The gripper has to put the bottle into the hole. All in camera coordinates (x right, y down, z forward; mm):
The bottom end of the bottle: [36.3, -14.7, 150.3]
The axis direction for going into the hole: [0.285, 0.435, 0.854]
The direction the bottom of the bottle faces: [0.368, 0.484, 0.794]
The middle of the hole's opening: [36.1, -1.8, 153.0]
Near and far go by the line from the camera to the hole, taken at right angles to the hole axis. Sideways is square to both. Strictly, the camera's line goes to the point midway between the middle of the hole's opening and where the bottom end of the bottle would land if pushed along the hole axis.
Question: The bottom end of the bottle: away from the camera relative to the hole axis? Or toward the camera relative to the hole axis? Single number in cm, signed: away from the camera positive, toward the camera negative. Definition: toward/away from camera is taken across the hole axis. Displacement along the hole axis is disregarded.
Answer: +1.02
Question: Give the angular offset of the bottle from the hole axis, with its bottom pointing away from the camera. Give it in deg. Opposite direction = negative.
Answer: -4
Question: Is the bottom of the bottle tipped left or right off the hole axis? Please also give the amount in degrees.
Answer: right, 5°
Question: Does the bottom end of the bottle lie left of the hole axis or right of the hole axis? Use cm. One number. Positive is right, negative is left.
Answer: +0.29
